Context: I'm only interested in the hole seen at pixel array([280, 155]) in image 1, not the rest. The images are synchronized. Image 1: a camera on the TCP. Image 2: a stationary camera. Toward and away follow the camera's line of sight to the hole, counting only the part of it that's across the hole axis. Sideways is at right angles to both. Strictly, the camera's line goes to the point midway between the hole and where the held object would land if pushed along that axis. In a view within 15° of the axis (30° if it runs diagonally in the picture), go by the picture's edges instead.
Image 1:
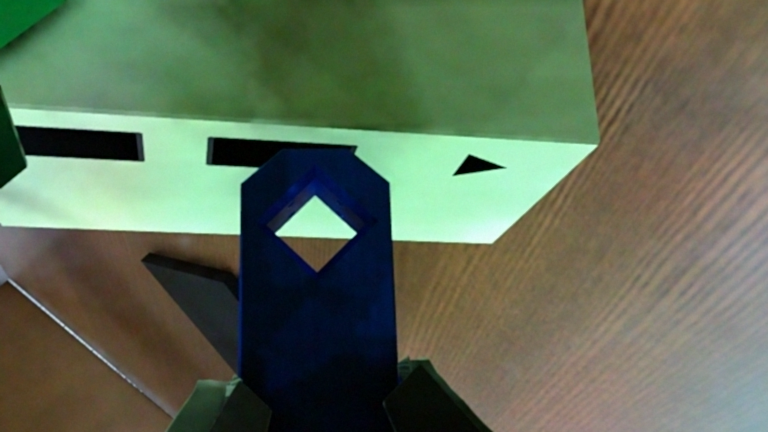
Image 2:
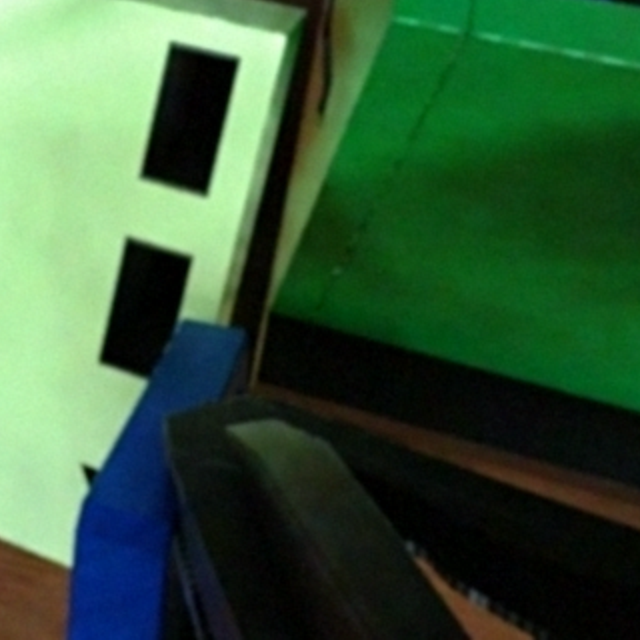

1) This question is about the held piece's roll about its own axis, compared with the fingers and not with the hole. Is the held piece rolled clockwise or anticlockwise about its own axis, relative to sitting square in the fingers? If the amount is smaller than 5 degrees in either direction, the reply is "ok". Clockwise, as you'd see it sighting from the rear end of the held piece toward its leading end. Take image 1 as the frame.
ok
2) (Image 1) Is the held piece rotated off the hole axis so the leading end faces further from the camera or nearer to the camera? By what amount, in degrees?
Nearer, 1.3 degrees
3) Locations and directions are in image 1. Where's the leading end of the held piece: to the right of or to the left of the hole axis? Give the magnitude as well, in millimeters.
Right, 5 mm
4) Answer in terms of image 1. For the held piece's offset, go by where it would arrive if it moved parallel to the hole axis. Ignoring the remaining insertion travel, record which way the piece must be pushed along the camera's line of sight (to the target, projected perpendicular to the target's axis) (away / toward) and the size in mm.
Away, 11 mm
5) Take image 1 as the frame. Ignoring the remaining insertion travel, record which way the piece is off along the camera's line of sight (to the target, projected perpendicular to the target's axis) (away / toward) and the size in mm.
Toward, 11 mm
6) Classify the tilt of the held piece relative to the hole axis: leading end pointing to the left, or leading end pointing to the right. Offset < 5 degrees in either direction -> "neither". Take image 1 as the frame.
neither
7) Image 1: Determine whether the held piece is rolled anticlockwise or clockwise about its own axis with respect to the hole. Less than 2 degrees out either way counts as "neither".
Anticlockwise
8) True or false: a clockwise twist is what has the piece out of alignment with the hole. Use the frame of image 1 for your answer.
False
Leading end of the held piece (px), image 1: [314, 160]
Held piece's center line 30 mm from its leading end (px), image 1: [319, 401]
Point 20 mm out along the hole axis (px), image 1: [279, 294]
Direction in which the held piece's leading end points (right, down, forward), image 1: [-0.04, -0.95, 0.31]
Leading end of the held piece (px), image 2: [214, 374]
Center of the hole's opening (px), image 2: [144, 310]
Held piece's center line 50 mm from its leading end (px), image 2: [118, 605]
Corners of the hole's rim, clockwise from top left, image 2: [126, 240], [190, 260], [161, 380], [100, 359]
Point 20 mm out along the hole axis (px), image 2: [110, 368]
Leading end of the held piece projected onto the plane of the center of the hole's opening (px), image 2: [220, 357]
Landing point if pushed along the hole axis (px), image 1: [314, 121]
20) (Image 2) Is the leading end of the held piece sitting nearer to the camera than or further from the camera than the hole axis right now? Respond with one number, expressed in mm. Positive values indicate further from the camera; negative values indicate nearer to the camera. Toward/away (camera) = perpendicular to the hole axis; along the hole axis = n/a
1
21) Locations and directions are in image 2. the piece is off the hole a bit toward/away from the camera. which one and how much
away, 1 mm
